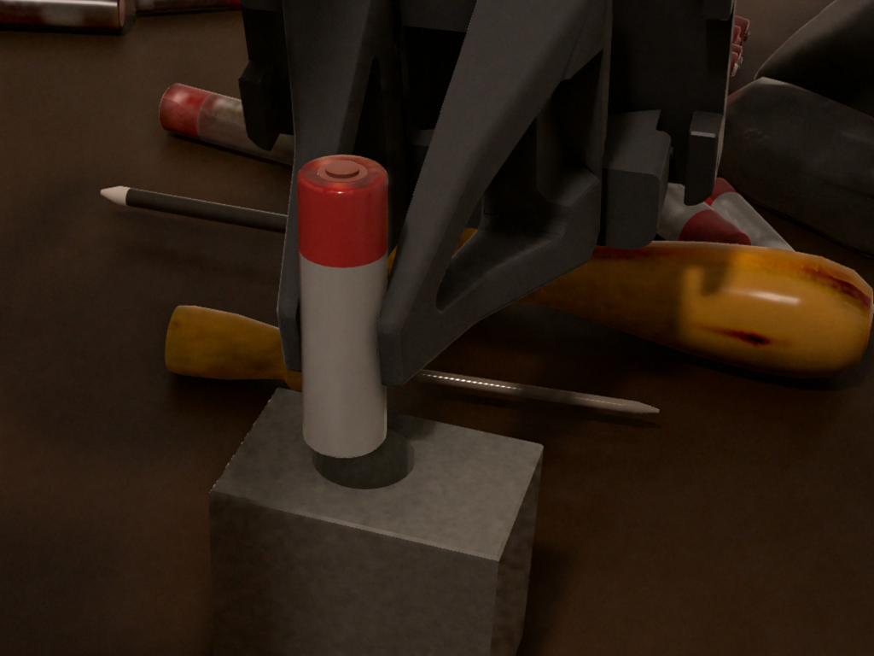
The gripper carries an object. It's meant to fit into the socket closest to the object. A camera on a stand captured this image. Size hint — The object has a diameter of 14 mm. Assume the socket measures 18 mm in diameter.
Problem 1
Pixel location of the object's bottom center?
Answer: [344, 436]

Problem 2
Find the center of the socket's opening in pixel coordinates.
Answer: [363, 456]

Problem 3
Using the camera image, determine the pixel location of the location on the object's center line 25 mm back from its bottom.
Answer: [343, 308]

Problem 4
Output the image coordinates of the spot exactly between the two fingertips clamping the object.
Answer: [338, 353]

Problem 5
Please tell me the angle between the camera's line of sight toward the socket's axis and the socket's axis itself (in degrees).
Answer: 52

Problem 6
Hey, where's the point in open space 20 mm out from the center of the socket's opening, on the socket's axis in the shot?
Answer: [367, 361]

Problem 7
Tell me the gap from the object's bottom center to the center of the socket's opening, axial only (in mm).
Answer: 5.7

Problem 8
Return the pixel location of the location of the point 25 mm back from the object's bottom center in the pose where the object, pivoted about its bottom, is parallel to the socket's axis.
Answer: [348, 313]

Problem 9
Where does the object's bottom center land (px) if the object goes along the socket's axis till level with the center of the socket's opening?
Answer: [344, 462]

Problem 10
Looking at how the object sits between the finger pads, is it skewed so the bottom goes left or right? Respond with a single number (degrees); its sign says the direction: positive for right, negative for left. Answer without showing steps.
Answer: 0

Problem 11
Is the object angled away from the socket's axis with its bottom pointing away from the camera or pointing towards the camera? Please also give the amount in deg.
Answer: 4 degrees towards

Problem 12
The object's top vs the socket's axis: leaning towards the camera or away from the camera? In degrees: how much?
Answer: 4 degrees away

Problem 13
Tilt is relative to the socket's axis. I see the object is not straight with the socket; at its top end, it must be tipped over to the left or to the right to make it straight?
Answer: It must be tipped to the right.

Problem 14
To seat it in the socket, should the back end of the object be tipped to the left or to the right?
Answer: right

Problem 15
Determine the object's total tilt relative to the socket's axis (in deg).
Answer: 4
